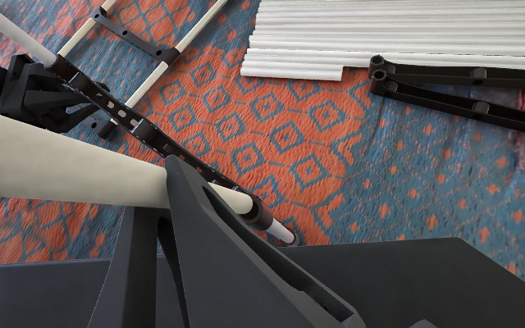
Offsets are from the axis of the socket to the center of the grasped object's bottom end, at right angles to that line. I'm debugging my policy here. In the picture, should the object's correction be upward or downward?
Downward

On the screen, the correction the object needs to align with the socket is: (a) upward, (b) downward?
(b) downward

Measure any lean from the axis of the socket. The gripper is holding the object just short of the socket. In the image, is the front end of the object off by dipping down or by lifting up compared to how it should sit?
up

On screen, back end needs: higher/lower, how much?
Higher, 10°

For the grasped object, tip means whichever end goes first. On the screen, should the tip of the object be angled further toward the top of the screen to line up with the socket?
No

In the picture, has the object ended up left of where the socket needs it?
Yes
